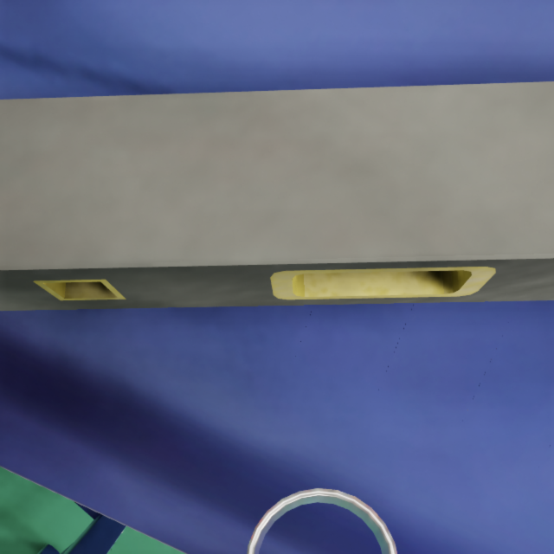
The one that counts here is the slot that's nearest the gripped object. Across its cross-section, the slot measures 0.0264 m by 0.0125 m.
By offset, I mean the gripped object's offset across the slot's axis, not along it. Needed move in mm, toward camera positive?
-3.7 mm

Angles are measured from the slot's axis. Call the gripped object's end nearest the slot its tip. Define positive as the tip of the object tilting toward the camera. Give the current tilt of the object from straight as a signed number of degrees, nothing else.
-8.3

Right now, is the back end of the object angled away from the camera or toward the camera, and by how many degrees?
Toward the camera, 8.3 degrees

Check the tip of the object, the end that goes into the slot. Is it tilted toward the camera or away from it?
Away from it

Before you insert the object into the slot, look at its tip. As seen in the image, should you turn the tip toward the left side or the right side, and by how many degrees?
The right side, 1.9 degrees

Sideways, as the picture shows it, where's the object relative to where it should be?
Too far left
